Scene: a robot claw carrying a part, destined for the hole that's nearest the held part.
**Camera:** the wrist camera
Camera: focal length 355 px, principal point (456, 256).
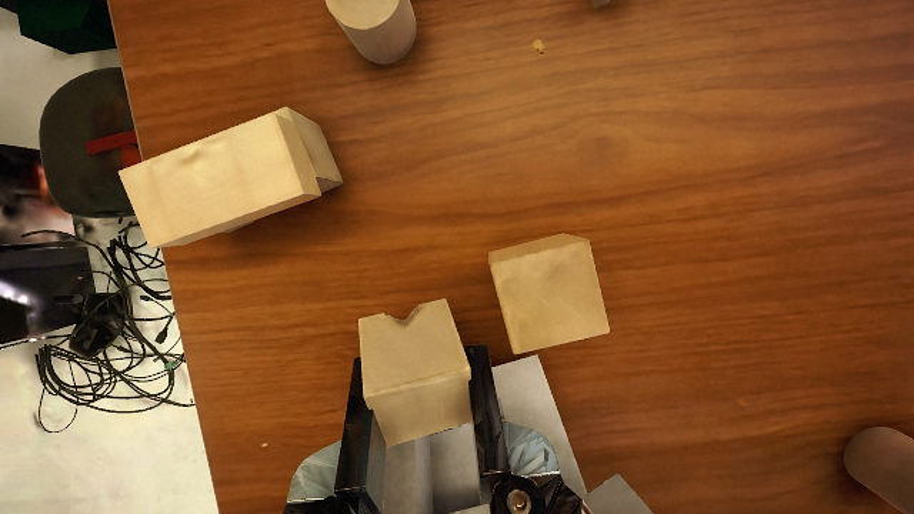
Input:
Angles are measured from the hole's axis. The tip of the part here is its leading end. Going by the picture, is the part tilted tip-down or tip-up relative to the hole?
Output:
tip-down
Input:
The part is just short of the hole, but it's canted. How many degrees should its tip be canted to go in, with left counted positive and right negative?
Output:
-14°
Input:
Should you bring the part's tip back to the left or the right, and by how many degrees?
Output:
The right, 14°
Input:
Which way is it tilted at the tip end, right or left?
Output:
left
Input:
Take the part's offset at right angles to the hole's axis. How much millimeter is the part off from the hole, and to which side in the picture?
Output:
8 mm to the left
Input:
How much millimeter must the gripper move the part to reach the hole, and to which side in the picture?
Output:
8 mm to the right
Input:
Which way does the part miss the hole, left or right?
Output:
left
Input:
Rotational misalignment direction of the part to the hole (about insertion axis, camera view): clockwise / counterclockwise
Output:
counterclockwise
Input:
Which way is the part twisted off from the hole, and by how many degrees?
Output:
Counterclockwise, 8°
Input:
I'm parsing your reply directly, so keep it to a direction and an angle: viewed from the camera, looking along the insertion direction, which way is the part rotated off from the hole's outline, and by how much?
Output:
counterclockwise 8°
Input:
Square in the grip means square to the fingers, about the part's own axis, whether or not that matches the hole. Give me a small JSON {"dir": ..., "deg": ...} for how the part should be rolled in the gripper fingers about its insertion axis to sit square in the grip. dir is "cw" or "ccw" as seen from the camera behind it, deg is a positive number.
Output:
{"dir": "cw", "deg": 10}
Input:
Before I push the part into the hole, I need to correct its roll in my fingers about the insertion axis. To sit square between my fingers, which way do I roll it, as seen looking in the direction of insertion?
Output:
Clockwise
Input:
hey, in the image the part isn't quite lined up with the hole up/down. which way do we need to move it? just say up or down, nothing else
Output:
down
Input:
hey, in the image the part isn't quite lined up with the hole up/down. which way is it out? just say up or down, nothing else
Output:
up
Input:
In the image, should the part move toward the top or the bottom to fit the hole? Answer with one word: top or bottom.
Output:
bottom
